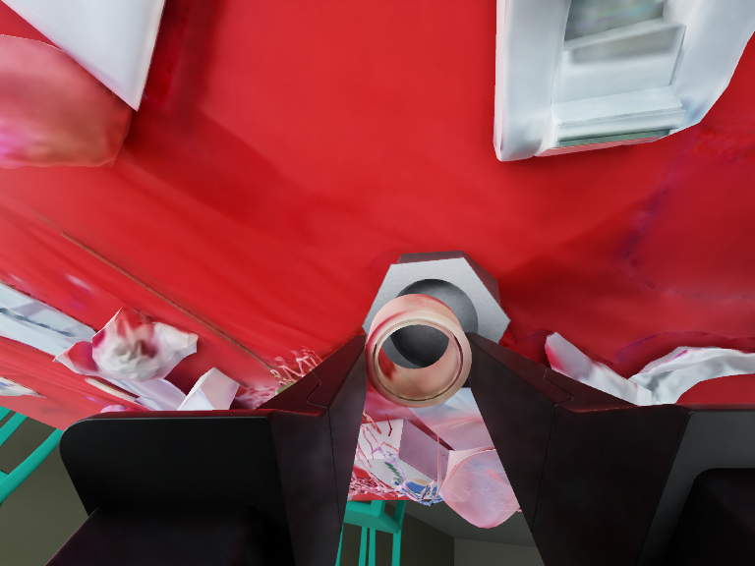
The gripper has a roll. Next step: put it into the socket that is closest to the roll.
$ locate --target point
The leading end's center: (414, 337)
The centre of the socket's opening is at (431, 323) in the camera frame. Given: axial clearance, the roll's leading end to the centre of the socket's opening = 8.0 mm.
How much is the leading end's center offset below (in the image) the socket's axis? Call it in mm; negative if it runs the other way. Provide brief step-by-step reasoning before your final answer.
Leading end at (414, 337), socket at (431, 323)
Gap along the axis ≈ 8.0 mm
Pushed straight in, it lands at (417, 334)
Its miss has a component of 11.1 px down in the image
Scale that way ≈ 2.39 px/mm
Offset = 11.1 / 2.39 = 4.6 mm
Answer: 4.6
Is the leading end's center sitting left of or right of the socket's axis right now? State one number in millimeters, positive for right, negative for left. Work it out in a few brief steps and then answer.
Leading end at (414, 337), socket at (431, 323)
Gap along the axis ≈ 8.0 mm
Pushed straight in, it lands at (417, 334)
Its miss has a component of 14.5 px left
Scale that way ≈ 2.41 px/mm
Offset = 14.5 / 2.41 = 6.0 mm
Answer: -6.0
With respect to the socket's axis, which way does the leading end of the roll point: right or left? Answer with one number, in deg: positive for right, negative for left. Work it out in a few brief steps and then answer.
Leading end at (414, 337)
10 mm back along its center line: (416, 350)
If it were straight, that would be at (411, 342)
The difference has a component of 4.5 px right
At about 2.77 px/mm, that's 4.5 / 2.77 = 1.6 mm
Its tail end leans asin(1.6 / 10) = 9° that way, so its leading end points left
Answer: -9
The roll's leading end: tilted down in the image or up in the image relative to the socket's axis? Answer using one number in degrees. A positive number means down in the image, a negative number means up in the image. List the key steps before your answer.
Leading end at (414, 337)
10 mm back along its center line: (416, 350)
If it were straight, that would be at (411, 342)
The difference has a component of 7.8 px down in the image
At about 2.77 px/mm, that's 7.8 / 2.77 = 2.8 mm
Its tail end leans asin(2.8 / 10) = 16° that way, so its leading end points up in the image
Answer: -16
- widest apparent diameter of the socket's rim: 92 px
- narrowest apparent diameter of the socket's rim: 88 px
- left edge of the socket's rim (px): (387, 322)
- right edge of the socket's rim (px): (479, 325)
